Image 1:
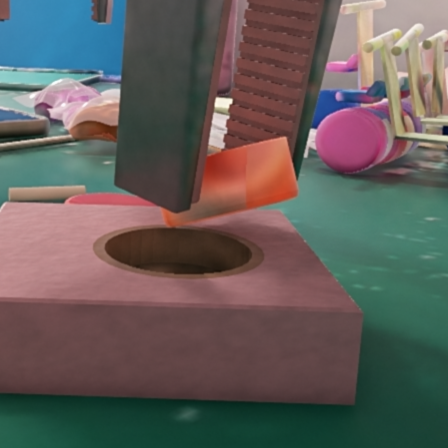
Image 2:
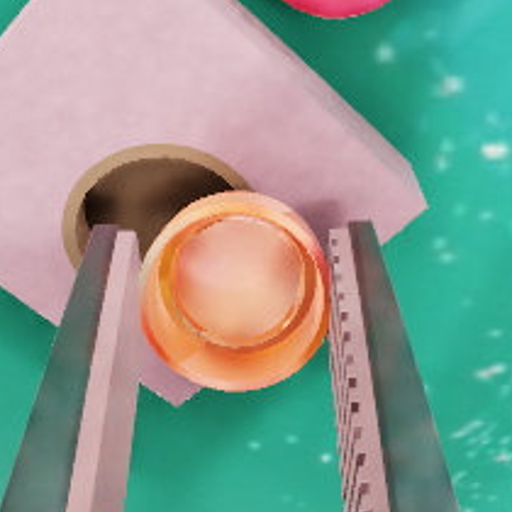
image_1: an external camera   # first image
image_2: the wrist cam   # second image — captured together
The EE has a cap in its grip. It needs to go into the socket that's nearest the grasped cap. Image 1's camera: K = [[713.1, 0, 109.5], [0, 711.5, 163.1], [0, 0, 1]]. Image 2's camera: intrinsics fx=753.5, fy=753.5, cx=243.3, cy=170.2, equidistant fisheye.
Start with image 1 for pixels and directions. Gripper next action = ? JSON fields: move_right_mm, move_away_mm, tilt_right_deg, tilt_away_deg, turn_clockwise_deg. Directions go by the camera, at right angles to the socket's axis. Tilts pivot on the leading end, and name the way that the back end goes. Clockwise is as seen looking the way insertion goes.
{"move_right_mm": -12.3, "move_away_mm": -8.1, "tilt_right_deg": 17, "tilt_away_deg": -15, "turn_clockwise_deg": 0}
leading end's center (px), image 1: [232, 213]
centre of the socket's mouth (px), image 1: [177, 248]
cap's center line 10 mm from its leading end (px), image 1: [221, 172]
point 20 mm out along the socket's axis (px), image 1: [180, 163]
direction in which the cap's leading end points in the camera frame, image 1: [0.23, 0.97, -0.09]
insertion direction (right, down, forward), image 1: [-0.02, 0.98, 0.19]
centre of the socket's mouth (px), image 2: [163, 237]
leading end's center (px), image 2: [237, 277]
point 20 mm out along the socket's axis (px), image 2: [152, 301]
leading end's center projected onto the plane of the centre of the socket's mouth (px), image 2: [237, 256]
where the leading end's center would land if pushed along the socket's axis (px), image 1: [230, 241]
